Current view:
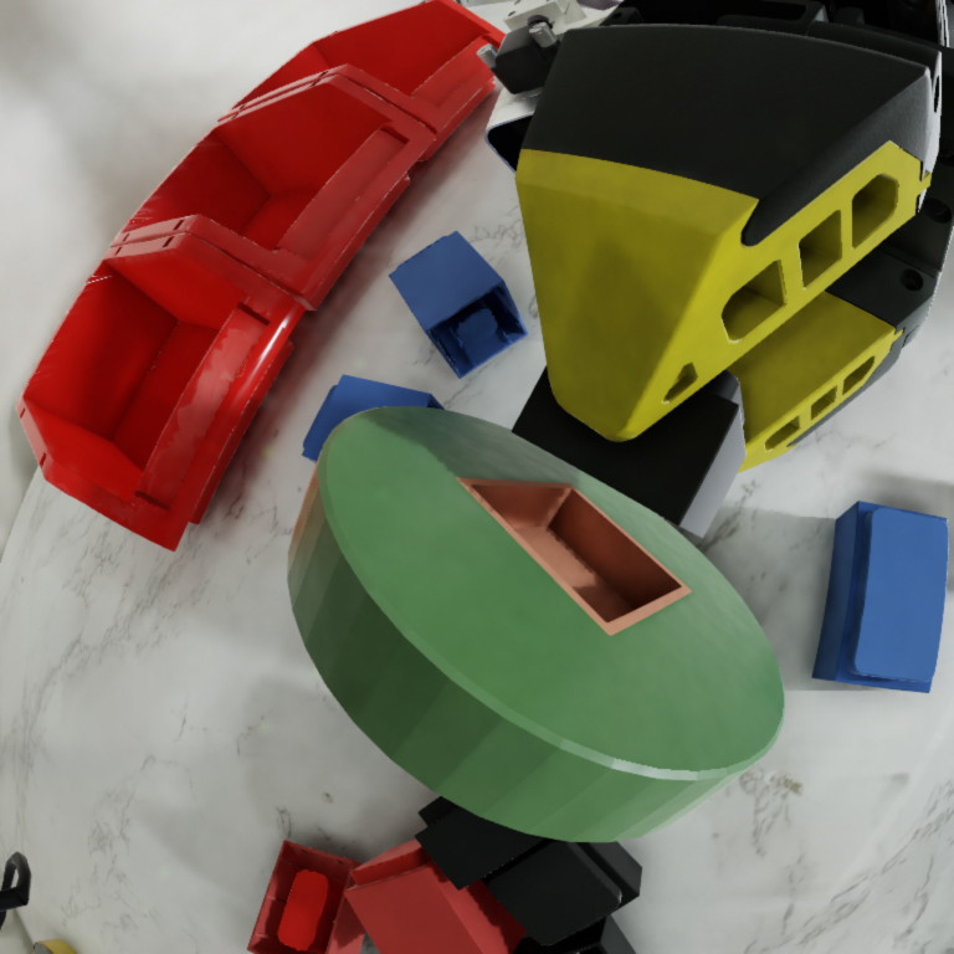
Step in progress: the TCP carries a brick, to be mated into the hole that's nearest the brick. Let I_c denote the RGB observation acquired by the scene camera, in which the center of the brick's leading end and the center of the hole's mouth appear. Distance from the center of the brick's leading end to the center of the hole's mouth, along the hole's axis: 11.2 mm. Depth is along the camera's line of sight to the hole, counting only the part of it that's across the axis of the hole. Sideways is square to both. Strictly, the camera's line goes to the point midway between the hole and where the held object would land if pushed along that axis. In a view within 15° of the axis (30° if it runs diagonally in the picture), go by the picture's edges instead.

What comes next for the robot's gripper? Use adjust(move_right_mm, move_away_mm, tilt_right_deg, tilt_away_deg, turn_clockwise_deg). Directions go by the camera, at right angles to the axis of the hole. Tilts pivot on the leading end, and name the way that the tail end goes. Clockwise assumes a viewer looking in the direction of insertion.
adjust(0.4, -0.2, 4, -14, 4)
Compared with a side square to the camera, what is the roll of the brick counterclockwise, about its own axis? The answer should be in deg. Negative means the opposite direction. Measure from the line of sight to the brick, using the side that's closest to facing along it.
-19
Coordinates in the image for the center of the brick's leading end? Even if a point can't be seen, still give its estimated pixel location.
[617, 490]
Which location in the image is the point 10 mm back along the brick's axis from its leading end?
[643, 440]
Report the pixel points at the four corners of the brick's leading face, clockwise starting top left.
[509, 431], [578, 468], [702, 539], [678, 526]
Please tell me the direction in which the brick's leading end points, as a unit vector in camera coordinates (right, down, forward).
[-0.47, 0.88, 0.12]
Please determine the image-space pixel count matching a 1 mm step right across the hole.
5.4
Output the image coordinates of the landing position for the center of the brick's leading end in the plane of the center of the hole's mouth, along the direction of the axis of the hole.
[584, 539]
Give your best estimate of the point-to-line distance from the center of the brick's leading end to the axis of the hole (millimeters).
0.4
